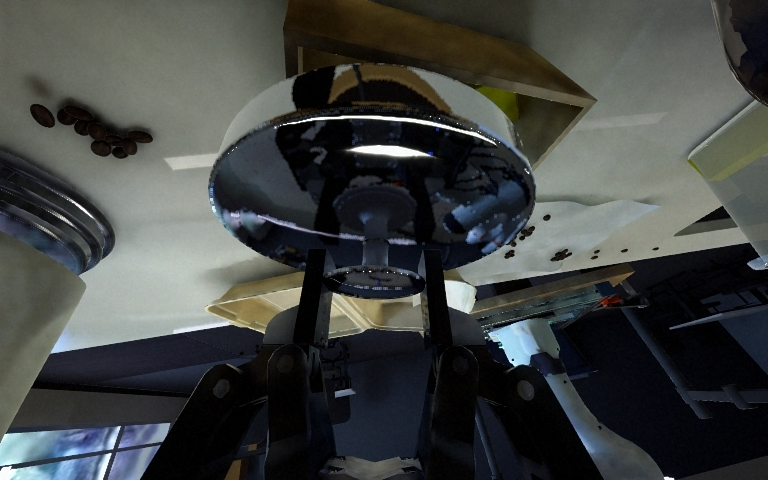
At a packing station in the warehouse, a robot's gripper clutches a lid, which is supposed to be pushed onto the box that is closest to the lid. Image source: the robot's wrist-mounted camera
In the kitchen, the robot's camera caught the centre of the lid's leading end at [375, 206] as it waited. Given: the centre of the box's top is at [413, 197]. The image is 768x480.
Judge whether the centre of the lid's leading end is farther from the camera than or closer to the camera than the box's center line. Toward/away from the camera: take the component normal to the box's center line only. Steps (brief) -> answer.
Leading end at [375, 206], box at [413, 197]
Gap along the axis ≈ 16.6 mm
Pushed straight on, it lands at [371, 182]
Its miss has a component of 25.6 px closer to the camera
Scale that way ≈ 1.3 px/mm
Offset = 25.6 / 1.3 = 19.7 mm
Answer: closer

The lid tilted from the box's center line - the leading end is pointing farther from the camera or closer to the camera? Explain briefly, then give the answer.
Leading end at [375, 206]
30 mm back along its center line: [375, 265]
If it were straight, that would be at [386, 260]
The difference has a component of 3.5 px farther from the camera
At about 1.19 px/mm, that's 3.5 / 1.19 = 2.9 mm
Its back end leans asin(2.9 / 30) = 6° that way, so its leading end points closer to the camera
Answer: closer

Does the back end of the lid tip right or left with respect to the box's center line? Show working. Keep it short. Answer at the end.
Leading end at [375, 206]
30 mm back along its center line: [375, 265]
If it were straight, that would be at [386, 260]
The difference has a component of 13.3 px left
At about 2.38 px/mm, that's 13.3 / 2.38 = 5.6 mm
Its back end leans asin(5.6 / 30) = 11° that way, so its leading end points right
Answer: left

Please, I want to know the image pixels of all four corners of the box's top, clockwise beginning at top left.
[278, 24], [599, 99], [459, 255], [296, 258]

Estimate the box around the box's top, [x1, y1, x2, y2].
[278, 24, 599, 258]

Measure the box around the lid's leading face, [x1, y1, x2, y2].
[221, 61, 525, 257]

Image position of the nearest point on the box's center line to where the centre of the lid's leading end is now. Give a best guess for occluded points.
[420, 219]
